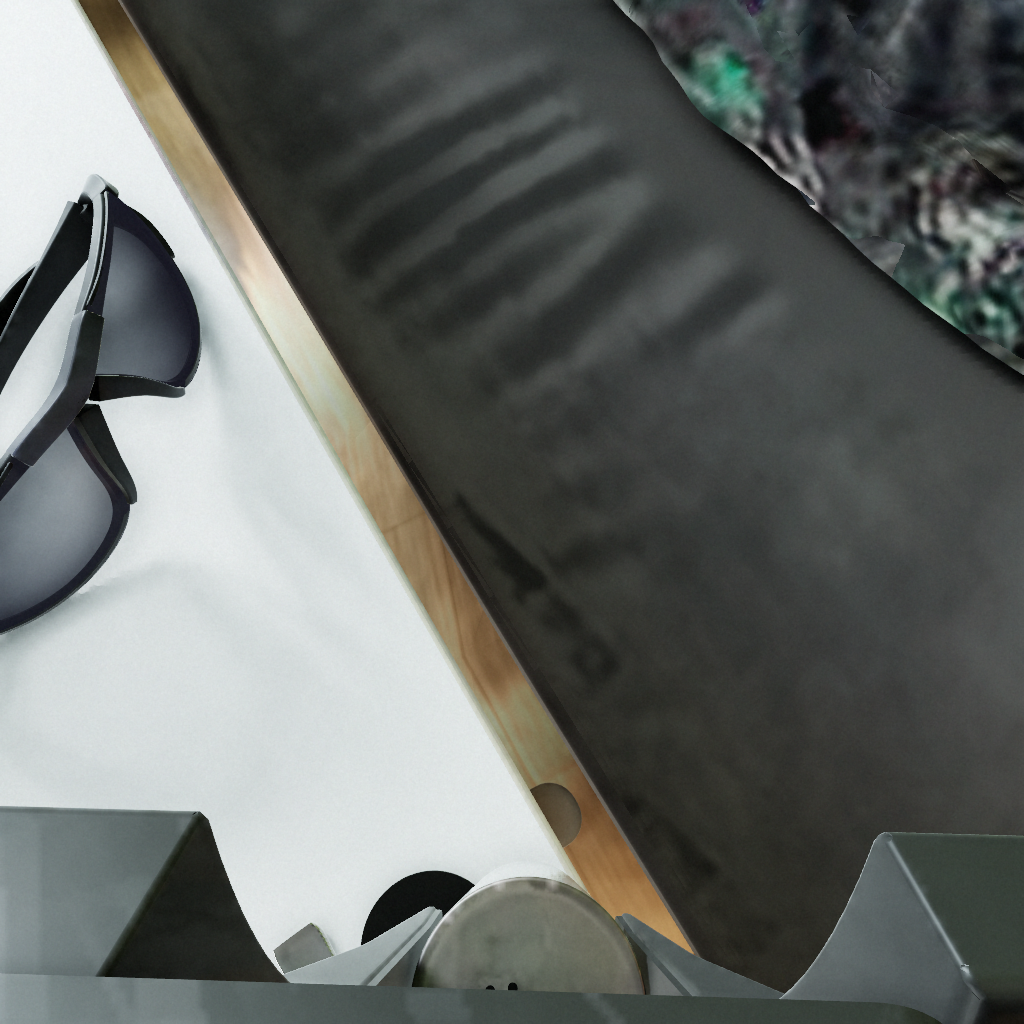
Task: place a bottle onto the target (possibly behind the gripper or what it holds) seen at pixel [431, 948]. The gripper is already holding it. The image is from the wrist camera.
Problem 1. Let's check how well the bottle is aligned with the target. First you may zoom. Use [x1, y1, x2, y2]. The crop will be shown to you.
[240, 474, 790, 1024]
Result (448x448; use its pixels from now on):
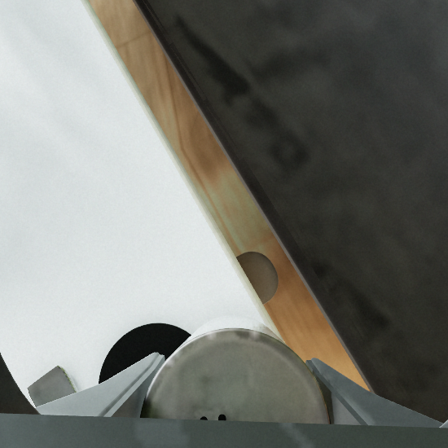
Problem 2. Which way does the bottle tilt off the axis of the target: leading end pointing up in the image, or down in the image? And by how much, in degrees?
4° down
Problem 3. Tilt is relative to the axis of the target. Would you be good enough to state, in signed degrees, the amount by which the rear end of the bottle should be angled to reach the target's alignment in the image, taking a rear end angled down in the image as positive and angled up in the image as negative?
+4°
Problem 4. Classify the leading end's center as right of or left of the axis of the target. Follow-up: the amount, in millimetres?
21.8 mm right
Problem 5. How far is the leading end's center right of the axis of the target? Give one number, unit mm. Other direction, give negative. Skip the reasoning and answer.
21.8
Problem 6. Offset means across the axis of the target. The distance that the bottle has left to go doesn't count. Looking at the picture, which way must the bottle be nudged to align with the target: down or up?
Down
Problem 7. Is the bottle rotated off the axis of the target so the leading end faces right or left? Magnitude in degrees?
1° left
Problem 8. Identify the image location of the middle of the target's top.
(156, 386)
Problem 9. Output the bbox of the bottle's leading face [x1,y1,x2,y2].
[175, 315, 292, 446]
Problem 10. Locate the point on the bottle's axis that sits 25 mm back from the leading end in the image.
(234, 390)
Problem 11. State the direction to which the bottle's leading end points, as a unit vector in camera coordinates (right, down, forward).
[0.02, 0.37, 0.93]
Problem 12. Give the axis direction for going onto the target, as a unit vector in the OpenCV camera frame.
[0.03, 0.30, 0.95]
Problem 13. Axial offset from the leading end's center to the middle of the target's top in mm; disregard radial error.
Hard to tell from nearly end-on: about 0 to 13 mm. A look from the side would help.
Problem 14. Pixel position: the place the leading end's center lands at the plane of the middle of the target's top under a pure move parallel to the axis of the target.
(234, 376)
